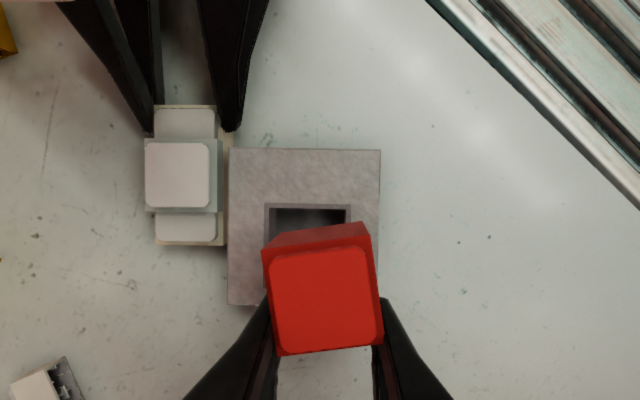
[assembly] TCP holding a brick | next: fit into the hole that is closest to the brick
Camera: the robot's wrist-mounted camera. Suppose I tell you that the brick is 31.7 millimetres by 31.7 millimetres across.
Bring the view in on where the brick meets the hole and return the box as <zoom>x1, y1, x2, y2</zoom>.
<zoom>240, 150, 460, 370</zoom>
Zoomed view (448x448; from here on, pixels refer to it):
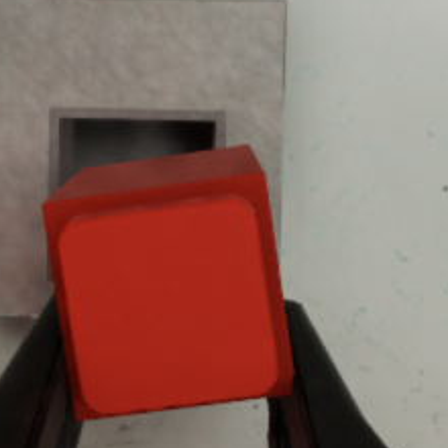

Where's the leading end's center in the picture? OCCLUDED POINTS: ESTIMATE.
(177, 239)

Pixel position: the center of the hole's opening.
(135, 197)

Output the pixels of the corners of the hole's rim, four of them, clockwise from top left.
(59, 117), (215, 121), (212, 276), (57, 271)

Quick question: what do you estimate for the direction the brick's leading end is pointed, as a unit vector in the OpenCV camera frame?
[0.05, -0.05, 1.00]

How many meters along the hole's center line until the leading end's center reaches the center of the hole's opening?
Can't tell exactly when looking along the axis: roughly 0.0080 to 0.0260 m. A look from the side would settle it.

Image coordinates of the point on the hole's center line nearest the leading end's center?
(128, 213)

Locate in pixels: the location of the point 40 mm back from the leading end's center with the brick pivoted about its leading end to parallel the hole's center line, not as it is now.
(171, 301)

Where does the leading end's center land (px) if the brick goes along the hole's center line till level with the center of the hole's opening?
(179, 220)

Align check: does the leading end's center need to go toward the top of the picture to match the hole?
yes

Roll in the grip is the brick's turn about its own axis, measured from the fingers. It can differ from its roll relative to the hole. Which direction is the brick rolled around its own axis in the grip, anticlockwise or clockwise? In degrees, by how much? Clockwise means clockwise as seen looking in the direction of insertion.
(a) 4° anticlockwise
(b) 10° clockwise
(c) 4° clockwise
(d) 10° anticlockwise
d

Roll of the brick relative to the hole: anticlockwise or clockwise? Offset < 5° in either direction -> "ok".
anticlockwise

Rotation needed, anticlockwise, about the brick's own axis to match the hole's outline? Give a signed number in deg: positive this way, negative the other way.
-10
